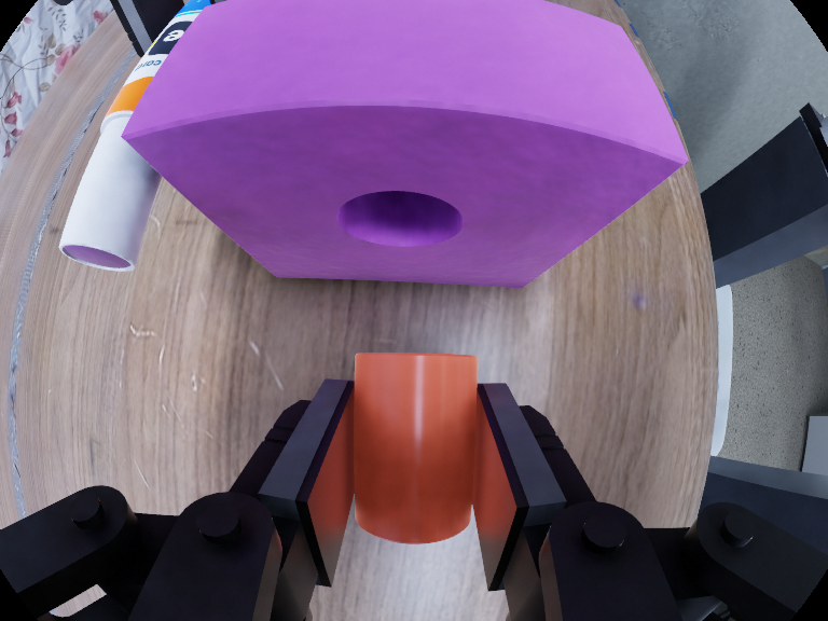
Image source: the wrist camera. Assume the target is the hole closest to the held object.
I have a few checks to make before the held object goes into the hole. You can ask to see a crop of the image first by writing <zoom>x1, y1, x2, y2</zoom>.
<zoom>150, 50, 630, 530</zoom>
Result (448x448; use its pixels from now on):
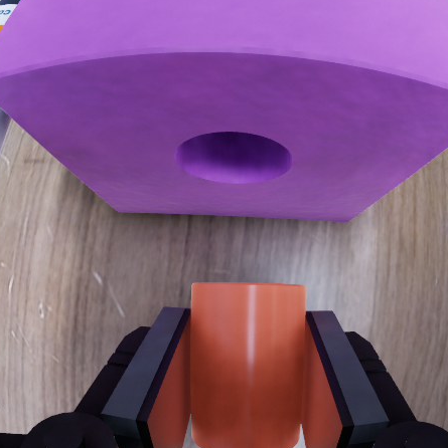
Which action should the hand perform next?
Shift the held object 4.8 mm left and 3.1 mm away from the camera. Then slide it straight in.
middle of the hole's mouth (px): (233, 161)
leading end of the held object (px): (248, 285)
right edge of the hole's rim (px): (292, 165)
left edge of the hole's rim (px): (175, 160)
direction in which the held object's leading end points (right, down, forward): [0.02, -0.99, 0.17]
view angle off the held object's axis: 88.0°
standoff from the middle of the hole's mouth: 30.7 mm
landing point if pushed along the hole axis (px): (253, 157)
